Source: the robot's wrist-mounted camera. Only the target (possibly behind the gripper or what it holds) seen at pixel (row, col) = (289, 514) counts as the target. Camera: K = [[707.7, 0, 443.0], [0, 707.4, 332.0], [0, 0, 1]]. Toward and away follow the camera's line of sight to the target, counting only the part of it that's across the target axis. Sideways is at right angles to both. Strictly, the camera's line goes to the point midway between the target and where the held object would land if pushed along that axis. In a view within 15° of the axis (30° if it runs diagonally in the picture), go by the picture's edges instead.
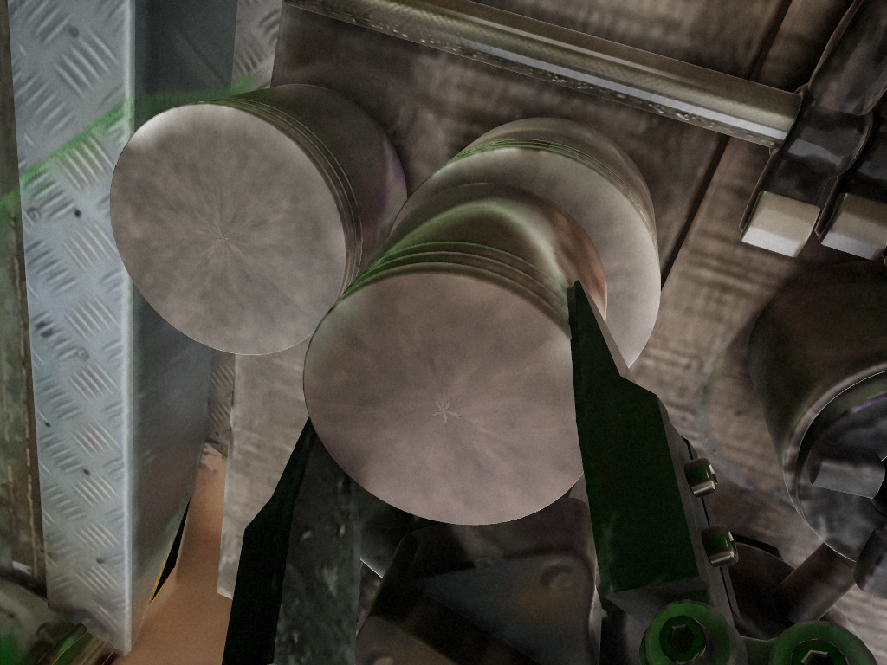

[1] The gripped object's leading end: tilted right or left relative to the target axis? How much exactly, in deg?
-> left, 3°

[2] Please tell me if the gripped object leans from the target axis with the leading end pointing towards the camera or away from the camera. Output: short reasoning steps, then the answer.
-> If it were straight, the gripped object would be seen about 23° from end-on
It's seen about 27° from end-on
Its back end leans 27 - 23 = 4° away from the camera, so its leading end points towards the camera
Answer: towards

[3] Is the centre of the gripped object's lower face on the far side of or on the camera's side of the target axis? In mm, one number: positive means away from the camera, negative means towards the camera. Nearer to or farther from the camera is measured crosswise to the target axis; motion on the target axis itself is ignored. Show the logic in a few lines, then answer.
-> Leading end at (490, 292), target at (514, 289)
Gap along the axis ≈ 20.4 mm
Pushed straight on, it lands at (504, 267)
Its miss has a component of 16.2 px towards the camera
Scale that way ≈ 3.41 px/mm
Offset = 16.2 / 3.41 = 4.8 mm
Answer: -4.8

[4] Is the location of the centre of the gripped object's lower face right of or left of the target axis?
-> left
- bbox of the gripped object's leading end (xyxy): [382, 181, 606, 388]
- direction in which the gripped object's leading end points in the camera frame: [0.22, -0.47, 0.85]
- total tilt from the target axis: 5°
